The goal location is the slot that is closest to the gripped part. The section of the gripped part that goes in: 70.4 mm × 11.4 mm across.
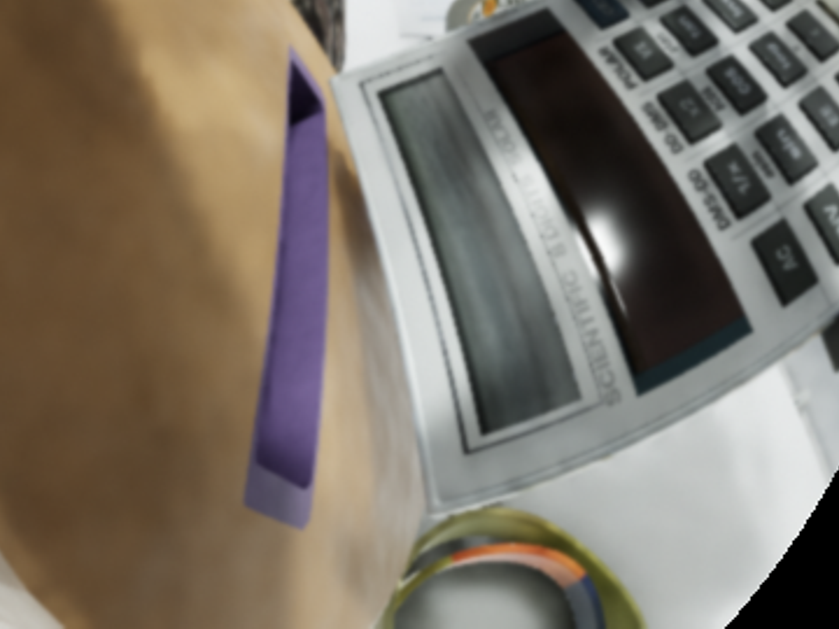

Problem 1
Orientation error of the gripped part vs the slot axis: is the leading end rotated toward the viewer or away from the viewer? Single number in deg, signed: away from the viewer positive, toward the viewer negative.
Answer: -14
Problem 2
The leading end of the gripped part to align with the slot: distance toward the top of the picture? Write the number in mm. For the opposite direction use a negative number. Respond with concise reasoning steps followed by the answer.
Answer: Leading end at (381, 266), slot at (306, 226)
Gap along the axis ≈ 7.6 mm
Pushed straight in, it lands at (333, 283)
Its miss has a component of 62.6 px toward the bottom of the picture
Scale that way ≈ 6.97 px/mm
Offset = 62.6 / 6.97 = 9.0 mm
Answer: +9.0
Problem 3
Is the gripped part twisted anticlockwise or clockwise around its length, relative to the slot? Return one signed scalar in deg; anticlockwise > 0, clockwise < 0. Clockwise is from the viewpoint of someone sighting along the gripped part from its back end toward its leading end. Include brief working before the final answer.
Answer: Across its leading end, its midline runs from (334, 98) to (428, 520)
Matched to the slot, that would run from (342, 123) to (425, 511)
So it's rolled about 10° anticlockwise
Answer: +10
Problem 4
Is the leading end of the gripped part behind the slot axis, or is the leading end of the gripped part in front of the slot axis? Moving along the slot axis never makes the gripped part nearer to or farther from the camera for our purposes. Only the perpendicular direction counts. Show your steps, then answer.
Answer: Leading end at (381, 266), slot at (306, 226)
Gap along the axis ≈ 7.6 mm
Pushed straight in, it lands at (333, 283)
Its miss has a component of 9.6 px away from the viewer
Scale that way ≈ 2.52 px/mm
Offset = 9.6 / 2.52 = 3.8 mm
Answer: behind
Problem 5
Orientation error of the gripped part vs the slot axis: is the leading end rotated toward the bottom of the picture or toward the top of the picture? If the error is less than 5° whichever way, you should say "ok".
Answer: ok
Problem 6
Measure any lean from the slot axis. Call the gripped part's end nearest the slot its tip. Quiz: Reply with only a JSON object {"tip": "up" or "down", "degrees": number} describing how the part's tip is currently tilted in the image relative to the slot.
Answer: {"tip": "up", "degrees": 2}
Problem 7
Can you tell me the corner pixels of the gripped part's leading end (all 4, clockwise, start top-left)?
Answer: (326, 77), (341, 118), (429, 523), (426, 517)
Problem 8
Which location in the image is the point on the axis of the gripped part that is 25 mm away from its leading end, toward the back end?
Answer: (546, 205)
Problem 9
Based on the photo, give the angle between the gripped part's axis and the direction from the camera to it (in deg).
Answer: 89
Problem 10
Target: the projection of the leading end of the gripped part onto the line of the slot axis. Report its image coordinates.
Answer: (355, 207)
